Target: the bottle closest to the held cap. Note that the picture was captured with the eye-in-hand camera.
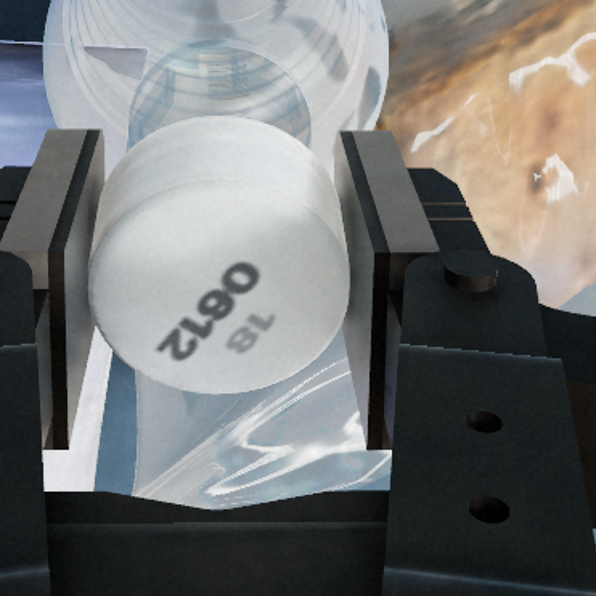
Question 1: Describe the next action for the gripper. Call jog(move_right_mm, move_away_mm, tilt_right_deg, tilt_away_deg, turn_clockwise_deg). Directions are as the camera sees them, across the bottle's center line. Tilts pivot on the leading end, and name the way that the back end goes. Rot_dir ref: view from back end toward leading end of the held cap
jog(0.5, -3.4, 1, -9, 0)
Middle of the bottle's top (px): [221, 171]
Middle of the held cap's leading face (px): [219, 215]
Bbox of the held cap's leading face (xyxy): [98, 110, 338, 311]
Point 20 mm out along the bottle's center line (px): [224, 244]
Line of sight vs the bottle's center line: 24°
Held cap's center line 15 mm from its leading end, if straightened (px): [221, 274]
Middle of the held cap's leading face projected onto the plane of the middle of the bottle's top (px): [218, 195]
